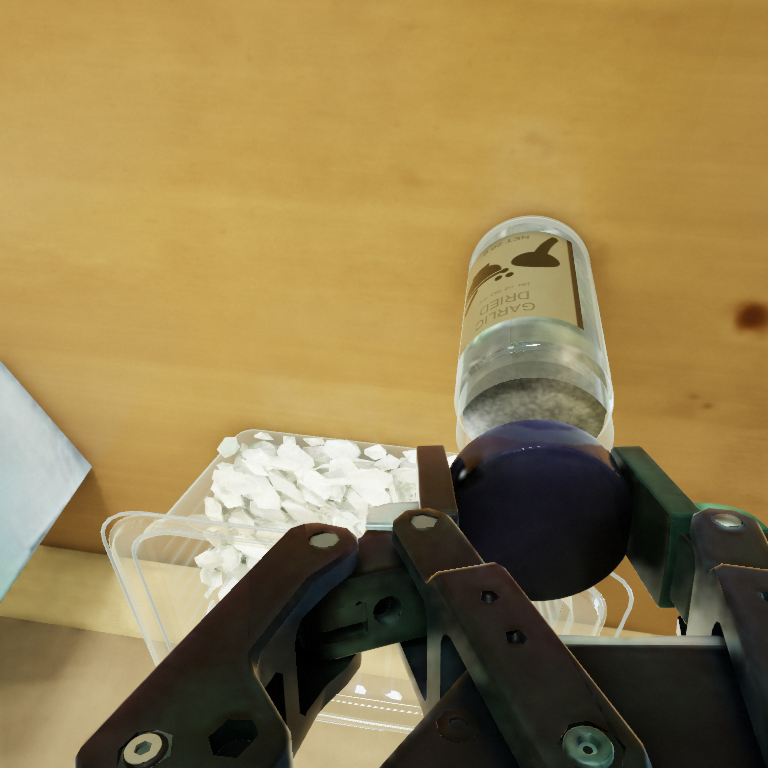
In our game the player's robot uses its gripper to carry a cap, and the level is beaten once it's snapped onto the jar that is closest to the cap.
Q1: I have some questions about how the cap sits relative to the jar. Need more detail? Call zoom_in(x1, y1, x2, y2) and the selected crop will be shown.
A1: zoom_in(330, 230, 700, 600)
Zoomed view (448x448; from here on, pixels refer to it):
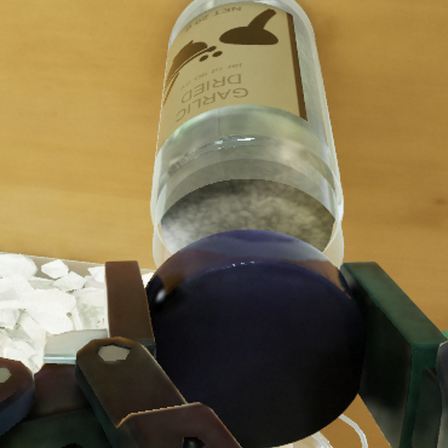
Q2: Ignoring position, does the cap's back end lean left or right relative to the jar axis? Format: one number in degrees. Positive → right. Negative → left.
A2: 6
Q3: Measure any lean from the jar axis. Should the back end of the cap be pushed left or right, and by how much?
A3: Left, 6°
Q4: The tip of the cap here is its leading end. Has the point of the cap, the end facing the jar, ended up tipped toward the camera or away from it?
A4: Away from it
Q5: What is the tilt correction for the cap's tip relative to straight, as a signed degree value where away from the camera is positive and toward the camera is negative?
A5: -14°
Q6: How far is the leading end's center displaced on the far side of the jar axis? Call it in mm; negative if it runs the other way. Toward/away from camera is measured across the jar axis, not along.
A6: 10.1
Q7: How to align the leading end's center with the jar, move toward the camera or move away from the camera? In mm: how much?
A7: Toward, 10.1 mm
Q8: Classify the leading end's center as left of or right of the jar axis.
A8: Left
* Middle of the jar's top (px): (245, 226)
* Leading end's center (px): (243, 324)
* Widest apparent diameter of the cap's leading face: 219 px
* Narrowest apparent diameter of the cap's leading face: 180 px
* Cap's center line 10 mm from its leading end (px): (250, 353)
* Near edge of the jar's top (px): (243, 158)
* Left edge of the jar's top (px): (160, 227)
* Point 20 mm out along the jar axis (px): (247, 292)
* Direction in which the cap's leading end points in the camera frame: [0.08, -0.41, 0.91]
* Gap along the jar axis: 19.2 mm
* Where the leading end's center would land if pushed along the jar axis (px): (242, 260)
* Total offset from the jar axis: 10.1 mm
